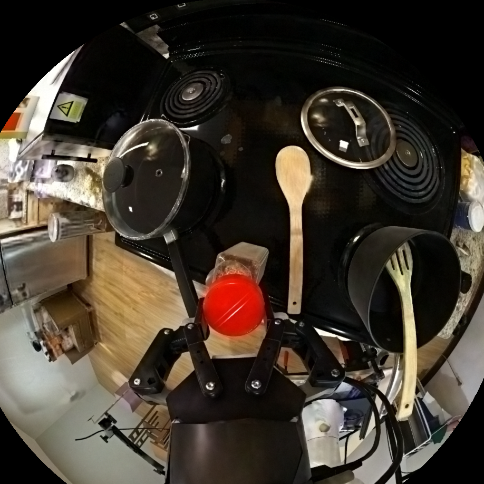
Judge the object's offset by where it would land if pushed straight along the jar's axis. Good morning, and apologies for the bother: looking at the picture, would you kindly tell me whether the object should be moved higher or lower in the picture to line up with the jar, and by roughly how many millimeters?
Higher, by 3.3 mm
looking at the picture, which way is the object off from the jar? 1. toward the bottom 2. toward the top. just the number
1
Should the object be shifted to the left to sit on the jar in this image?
Yes
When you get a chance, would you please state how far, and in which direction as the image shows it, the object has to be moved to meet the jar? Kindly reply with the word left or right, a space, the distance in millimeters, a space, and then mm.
left 18.0 mm
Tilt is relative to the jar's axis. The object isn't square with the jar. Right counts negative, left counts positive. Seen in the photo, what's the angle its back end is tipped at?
-15.6°
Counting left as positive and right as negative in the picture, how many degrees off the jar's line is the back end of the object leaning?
-15.6°
